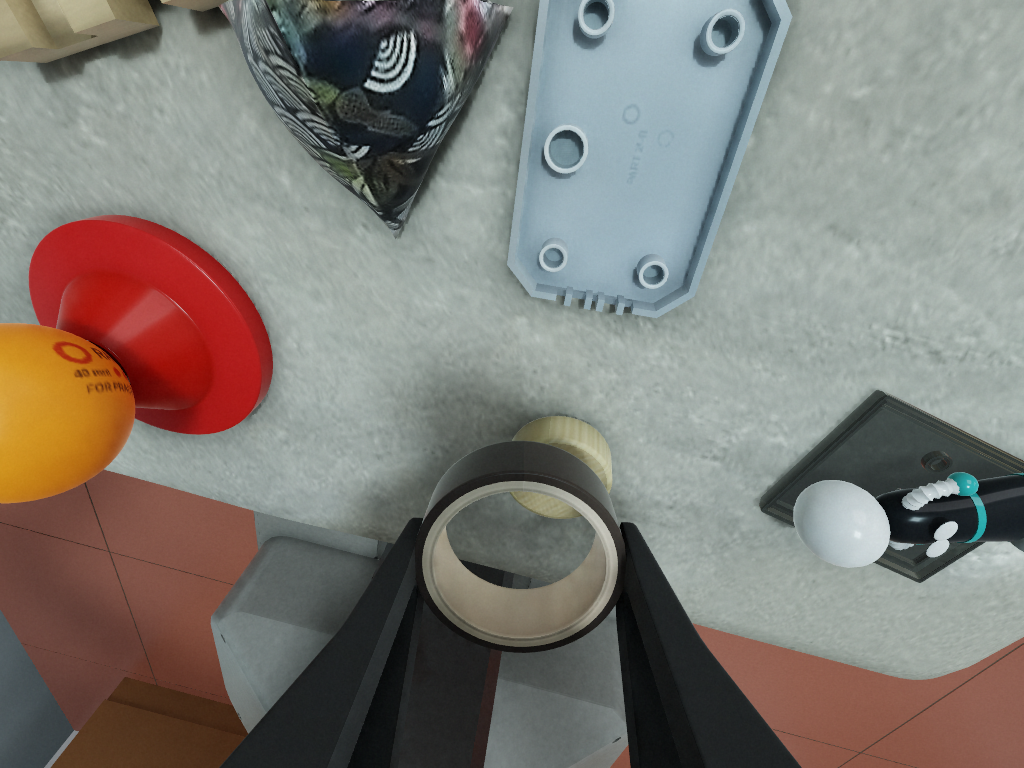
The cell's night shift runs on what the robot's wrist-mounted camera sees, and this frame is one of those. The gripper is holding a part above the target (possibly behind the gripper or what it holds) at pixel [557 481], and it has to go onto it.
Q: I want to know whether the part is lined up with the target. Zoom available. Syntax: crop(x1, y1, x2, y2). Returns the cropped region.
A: crop(390, 360, 670, 640)
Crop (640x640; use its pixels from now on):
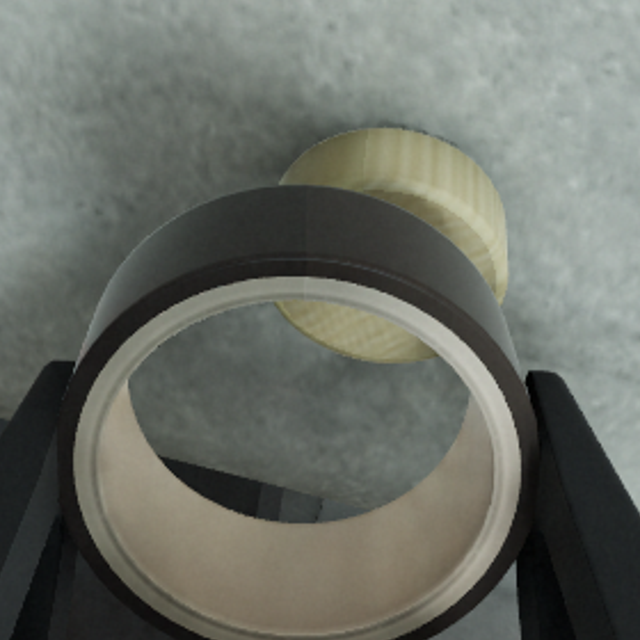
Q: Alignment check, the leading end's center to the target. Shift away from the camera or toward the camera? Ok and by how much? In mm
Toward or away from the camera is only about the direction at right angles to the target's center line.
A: 2 mm away
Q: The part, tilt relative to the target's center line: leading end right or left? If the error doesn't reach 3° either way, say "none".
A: Left
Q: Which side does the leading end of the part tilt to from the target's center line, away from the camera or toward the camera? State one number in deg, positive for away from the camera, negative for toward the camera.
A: 15
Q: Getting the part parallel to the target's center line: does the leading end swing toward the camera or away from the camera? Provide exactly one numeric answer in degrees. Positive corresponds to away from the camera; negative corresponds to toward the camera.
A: -15
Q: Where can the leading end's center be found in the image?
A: [298, 379]
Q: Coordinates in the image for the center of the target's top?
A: [382, 278]
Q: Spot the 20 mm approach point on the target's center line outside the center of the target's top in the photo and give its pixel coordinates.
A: [372, 398]
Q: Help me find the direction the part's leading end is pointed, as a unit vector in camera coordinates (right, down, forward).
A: [0.03, -0.29, 0.96]
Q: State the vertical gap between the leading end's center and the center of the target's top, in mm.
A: 20
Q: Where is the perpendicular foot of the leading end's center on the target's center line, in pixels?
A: [372, 401]
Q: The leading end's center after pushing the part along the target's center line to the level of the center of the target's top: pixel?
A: [317, 258]
